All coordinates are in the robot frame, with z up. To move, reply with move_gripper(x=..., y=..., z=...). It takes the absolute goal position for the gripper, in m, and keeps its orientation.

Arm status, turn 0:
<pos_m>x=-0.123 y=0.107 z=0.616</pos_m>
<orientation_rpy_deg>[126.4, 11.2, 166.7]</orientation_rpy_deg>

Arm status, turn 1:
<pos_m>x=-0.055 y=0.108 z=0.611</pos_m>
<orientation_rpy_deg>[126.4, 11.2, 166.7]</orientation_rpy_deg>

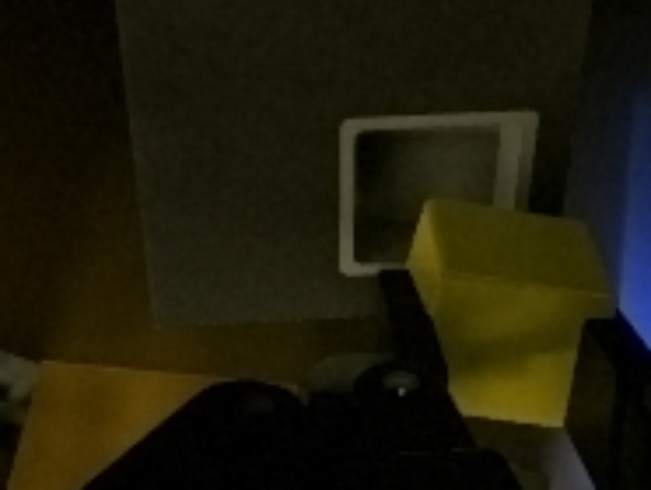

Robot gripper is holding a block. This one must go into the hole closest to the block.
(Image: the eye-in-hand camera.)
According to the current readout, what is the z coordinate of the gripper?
0.611 m
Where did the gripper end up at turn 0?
x=-0.123 y=0.107 z=0.616
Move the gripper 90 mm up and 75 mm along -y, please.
move_gripper(x=-0.055, y=0.033, z=0.701)
